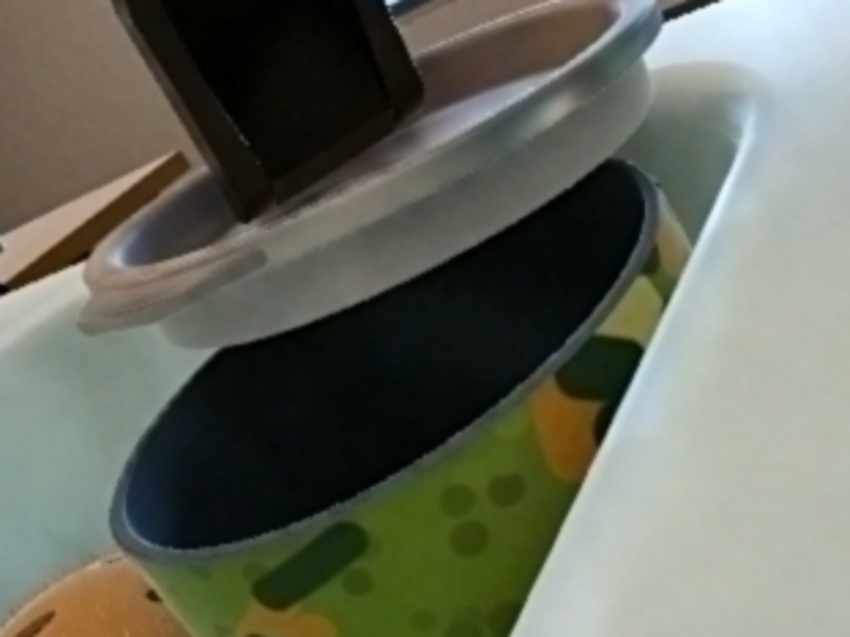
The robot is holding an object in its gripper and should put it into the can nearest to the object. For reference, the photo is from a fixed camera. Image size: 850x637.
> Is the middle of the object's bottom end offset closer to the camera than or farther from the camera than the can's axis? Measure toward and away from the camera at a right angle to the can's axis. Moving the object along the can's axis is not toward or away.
farther
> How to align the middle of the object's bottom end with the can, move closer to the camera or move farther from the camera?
closer
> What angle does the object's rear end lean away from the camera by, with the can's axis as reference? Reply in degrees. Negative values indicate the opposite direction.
1
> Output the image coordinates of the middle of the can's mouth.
(376, 325)
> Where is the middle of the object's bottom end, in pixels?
(401, 195)
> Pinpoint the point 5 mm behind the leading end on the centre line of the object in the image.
(380, 154)
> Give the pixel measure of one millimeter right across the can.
9.9
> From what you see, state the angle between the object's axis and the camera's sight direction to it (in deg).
77
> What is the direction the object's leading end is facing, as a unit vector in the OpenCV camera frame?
[0.42, 0.86, 0.28]
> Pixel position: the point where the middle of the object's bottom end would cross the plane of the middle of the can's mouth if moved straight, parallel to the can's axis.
(438, 254)
